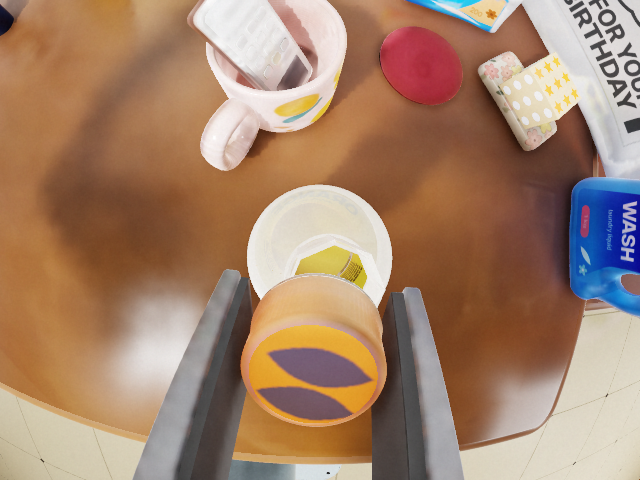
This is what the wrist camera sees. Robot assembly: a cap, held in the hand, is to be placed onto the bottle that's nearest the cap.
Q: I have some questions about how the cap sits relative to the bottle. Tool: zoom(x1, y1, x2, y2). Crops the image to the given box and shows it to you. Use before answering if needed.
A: zoom(160, 190, 450, 480)
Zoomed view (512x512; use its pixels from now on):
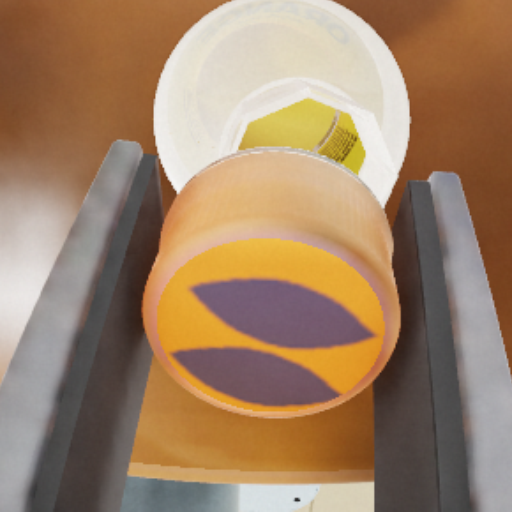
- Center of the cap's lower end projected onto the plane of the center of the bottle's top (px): [274, 238]
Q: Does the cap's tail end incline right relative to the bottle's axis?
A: No
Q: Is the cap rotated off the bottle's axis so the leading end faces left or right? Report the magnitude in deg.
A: Right, 8°
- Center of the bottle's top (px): [308, 180]
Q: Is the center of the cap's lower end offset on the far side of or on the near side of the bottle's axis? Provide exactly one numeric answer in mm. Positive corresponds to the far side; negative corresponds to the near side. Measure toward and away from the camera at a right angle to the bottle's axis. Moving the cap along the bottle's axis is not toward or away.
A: 7.9
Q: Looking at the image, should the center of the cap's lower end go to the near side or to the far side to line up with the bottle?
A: Near side
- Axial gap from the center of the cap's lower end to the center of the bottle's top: 5.7 mm
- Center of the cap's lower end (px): [276, 251]
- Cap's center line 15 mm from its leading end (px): [271, 311]
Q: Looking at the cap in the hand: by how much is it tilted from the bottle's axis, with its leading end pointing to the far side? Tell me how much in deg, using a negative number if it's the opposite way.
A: -6
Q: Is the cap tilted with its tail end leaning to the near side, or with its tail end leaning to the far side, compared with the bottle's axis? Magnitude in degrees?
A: Far side, 6°
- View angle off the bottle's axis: 17°
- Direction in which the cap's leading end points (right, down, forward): [0.04, -0.24, 0.97]
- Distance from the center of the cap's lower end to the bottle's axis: 10.8 mm
